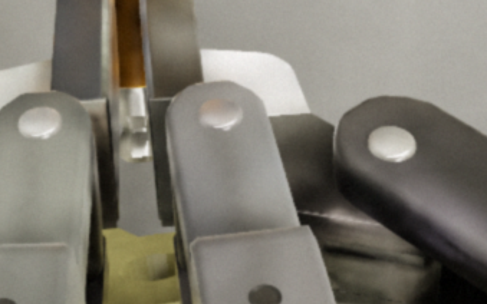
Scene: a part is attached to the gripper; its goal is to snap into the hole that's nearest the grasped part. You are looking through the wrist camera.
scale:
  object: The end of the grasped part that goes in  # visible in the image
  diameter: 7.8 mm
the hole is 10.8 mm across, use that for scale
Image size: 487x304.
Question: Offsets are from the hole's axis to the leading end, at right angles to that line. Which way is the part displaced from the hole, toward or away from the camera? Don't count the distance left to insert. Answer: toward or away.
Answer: away
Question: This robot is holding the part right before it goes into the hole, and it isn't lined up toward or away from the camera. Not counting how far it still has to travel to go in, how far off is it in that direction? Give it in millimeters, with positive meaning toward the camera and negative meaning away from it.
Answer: -2.0 mm
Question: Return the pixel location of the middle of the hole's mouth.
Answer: [155, 267]
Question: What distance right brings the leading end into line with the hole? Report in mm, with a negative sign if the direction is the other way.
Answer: -0.5
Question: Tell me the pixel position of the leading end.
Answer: [140, 160]
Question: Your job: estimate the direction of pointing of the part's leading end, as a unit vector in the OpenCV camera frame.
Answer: [0.08, 1.00, 0.03]
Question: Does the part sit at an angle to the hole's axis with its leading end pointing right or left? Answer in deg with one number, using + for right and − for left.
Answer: -5
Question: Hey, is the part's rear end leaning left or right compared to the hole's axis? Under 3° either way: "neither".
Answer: Right
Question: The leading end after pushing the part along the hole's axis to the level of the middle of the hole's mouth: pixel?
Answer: [157, 261]
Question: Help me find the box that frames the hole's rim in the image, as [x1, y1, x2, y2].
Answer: [119, 253, 190, 281]
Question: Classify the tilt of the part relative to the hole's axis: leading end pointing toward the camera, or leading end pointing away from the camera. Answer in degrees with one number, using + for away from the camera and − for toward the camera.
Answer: -5
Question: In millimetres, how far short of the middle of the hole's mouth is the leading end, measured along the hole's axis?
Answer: 15.9 mm
